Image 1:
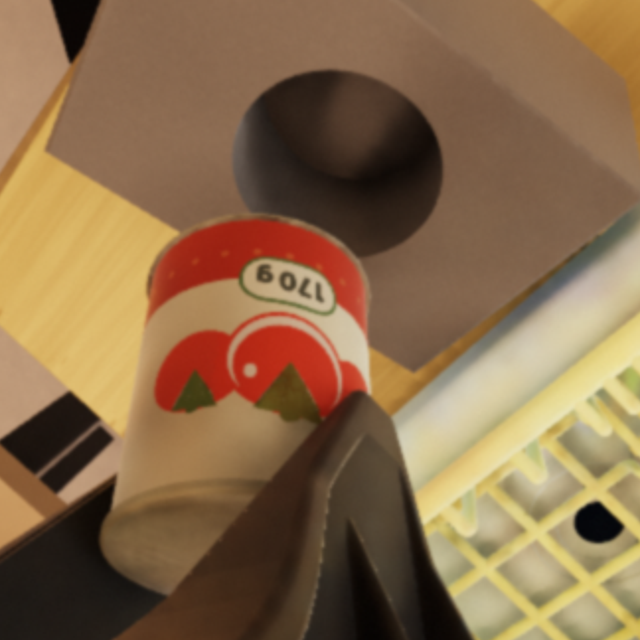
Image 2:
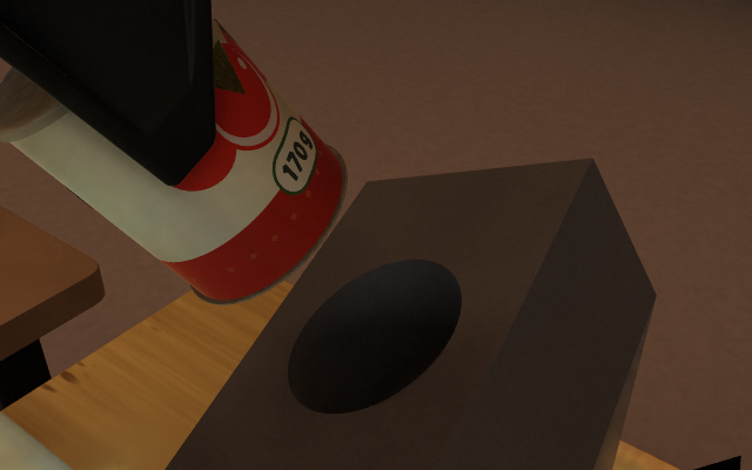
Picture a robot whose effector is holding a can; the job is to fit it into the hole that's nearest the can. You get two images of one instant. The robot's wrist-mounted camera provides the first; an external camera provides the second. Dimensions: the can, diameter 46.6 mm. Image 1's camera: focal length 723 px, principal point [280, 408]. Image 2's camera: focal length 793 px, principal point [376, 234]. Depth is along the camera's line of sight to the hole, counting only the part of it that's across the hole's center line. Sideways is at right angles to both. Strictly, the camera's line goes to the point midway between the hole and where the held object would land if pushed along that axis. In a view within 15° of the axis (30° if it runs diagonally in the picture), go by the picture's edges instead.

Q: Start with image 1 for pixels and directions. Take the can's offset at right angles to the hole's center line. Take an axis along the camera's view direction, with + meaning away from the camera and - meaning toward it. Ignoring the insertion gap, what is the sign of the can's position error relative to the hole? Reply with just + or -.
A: +
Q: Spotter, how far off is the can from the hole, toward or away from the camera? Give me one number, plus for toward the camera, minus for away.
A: -11.4 mm
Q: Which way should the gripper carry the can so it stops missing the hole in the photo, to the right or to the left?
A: It should carry it to the right.
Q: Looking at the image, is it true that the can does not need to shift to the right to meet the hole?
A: No
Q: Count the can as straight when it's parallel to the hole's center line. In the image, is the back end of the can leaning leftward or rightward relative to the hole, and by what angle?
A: Rightward, 10°
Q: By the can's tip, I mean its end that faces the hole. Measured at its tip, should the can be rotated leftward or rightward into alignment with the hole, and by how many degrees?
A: Rightward, 10°
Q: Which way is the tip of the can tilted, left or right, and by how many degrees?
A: Left, 10 degrees
